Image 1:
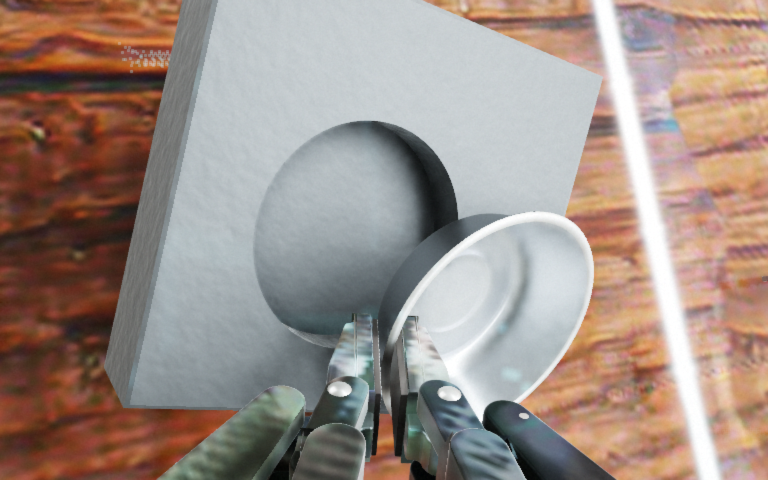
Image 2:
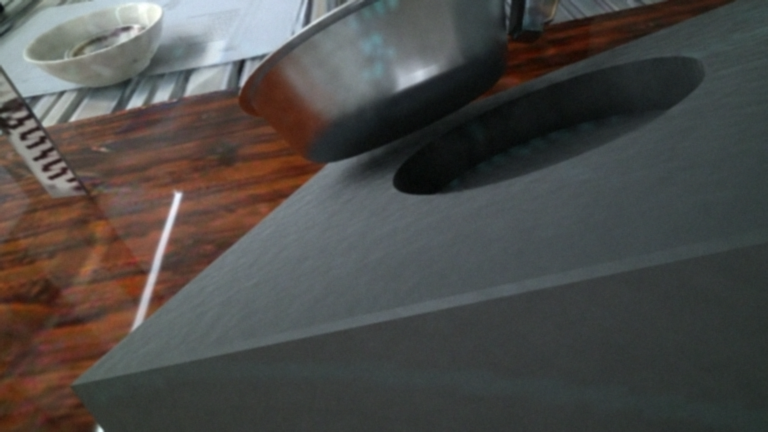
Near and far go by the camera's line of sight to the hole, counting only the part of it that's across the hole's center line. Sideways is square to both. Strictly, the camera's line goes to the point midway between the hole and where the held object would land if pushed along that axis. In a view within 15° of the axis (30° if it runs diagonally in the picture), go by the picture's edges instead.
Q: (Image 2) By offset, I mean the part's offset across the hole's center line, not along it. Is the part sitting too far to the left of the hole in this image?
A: Yes
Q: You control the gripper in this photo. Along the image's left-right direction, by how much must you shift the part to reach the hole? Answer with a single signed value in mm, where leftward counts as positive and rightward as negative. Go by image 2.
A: -27.4 mm
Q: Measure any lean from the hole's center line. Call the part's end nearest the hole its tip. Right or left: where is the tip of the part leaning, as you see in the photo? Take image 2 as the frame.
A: right
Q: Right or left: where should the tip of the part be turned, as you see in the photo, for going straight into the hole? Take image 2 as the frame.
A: left
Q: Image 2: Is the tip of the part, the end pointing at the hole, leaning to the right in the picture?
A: Yes
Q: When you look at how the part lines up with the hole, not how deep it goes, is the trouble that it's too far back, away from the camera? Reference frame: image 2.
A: Yes
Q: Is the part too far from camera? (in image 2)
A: Yes
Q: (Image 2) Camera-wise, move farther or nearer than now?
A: Nearer
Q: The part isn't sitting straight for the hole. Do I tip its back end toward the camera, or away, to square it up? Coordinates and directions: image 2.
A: Toward
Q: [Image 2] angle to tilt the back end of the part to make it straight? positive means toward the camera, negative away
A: +15°
